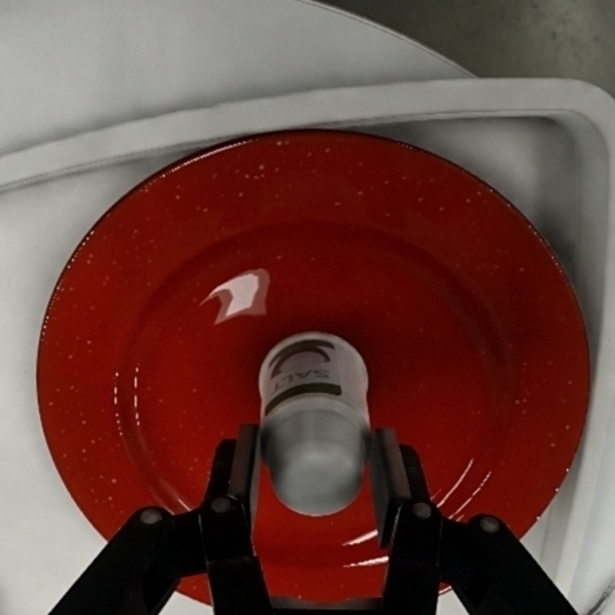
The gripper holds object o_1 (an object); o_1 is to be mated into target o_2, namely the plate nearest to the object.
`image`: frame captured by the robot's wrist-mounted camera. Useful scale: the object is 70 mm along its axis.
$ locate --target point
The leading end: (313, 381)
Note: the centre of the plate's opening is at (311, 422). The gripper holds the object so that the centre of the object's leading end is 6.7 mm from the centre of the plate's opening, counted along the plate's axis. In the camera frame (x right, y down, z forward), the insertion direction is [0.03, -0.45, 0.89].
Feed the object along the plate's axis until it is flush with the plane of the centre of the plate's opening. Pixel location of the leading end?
(313, 374)

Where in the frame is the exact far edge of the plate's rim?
(314, 578)

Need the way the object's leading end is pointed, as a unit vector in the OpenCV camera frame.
[0.02, -0.46, 0.89]

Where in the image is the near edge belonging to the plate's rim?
(306, 189)

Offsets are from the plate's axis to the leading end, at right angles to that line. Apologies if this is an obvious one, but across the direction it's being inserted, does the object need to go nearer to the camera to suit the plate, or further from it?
further

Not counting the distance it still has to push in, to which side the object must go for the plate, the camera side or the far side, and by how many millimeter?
To the far side, 23.8 mm.

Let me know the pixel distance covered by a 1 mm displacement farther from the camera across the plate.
1.9

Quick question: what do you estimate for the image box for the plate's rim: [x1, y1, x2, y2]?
[91, 195, 531, 576]

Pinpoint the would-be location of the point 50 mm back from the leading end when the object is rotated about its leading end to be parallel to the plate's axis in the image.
(314, 449)

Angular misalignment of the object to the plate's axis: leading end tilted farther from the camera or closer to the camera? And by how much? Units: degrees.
0°

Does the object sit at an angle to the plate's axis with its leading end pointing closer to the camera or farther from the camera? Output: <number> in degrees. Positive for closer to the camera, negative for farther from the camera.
0

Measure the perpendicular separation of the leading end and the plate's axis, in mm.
23.8 mm
